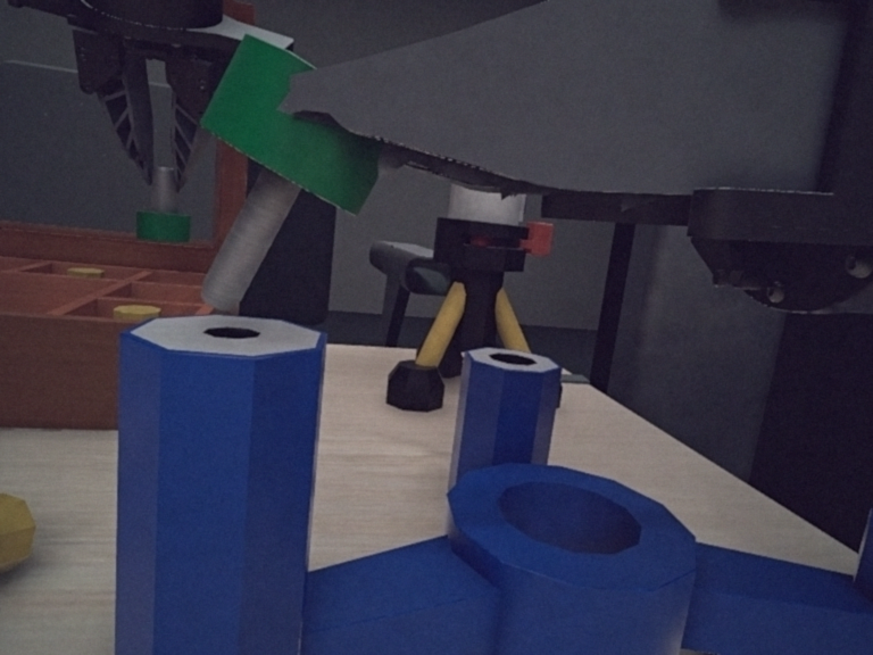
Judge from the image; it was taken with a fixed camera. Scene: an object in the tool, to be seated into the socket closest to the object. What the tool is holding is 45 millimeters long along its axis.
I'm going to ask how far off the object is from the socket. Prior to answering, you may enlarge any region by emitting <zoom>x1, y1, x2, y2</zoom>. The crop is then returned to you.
<zoom>130, 140, 380, 390</zoom>
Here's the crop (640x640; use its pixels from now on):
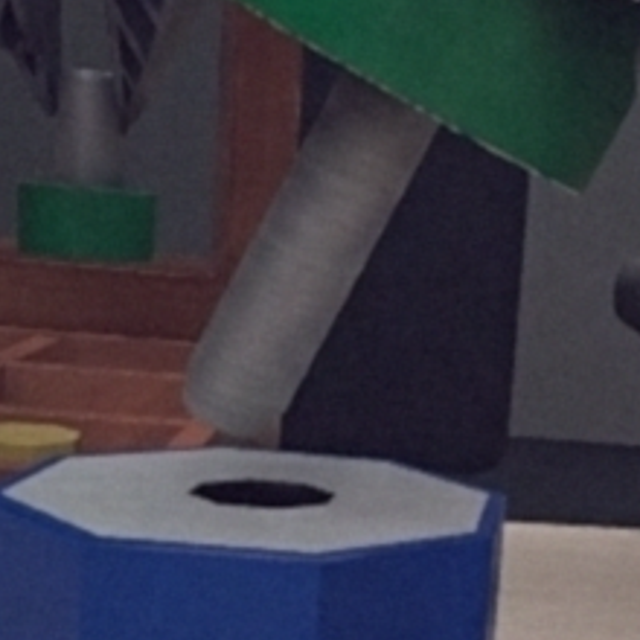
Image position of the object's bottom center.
(218, 420)
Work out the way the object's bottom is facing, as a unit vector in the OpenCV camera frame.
[-0.51, 0.85, 0.13]
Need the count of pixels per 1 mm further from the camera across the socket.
2.8
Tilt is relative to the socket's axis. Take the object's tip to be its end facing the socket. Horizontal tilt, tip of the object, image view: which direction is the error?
Left
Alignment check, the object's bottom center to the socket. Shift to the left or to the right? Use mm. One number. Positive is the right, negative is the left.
+3.4
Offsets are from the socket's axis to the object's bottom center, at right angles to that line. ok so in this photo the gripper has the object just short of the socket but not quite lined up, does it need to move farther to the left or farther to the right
farther to the right
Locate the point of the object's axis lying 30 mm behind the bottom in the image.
(410, 61)
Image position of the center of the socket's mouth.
(263, 493)
